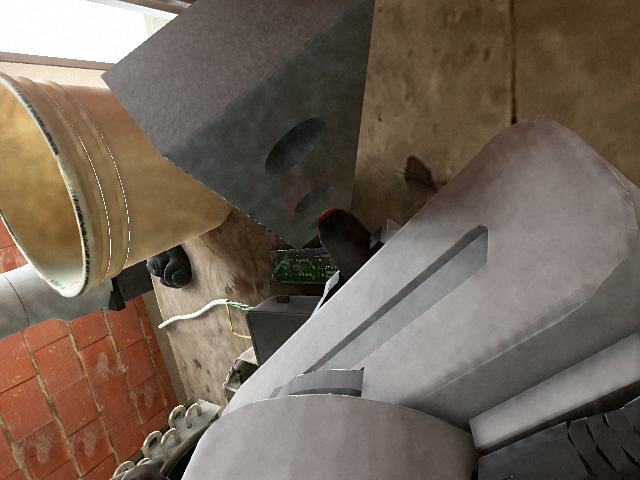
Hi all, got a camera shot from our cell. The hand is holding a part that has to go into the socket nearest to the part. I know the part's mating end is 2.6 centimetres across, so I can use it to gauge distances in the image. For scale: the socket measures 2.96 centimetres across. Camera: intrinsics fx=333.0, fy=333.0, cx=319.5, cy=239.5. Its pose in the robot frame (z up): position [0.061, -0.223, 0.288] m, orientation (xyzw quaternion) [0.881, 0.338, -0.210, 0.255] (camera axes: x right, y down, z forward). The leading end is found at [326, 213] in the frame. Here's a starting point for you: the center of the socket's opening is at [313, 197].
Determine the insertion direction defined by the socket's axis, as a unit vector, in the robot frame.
[-0.99, 0.10, 0.00]

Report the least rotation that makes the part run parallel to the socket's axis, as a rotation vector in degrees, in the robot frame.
[1, 13, -6]

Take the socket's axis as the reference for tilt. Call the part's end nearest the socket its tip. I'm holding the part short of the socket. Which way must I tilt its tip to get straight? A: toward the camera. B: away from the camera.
A

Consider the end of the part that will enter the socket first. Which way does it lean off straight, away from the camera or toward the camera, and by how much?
Away from the camera, 14°

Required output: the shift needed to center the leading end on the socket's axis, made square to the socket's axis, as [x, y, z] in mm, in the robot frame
[0.0, -0.1, -0.6]

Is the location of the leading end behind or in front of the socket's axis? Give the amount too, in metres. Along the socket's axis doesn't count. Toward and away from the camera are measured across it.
Hard to tell from this view: probably between 0.0050 m in front and 0.0060 m behind. A closer look or another angle would help.
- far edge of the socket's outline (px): [316, 201]
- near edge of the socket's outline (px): [308, 192]
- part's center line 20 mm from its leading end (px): [344, 238]
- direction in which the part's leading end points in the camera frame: [-0.54, -0.75, 0.37]
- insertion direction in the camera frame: [-0.63, -0.76, 0.14]
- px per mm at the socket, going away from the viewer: 0.4

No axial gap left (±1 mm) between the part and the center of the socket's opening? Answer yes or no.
no
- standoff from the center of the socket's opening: 0.0131 m
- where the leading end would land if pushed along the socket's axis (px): [312, 197]
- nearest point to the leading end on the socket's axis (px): [326, 213]
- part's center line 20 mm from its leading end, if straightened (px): [347, 238]
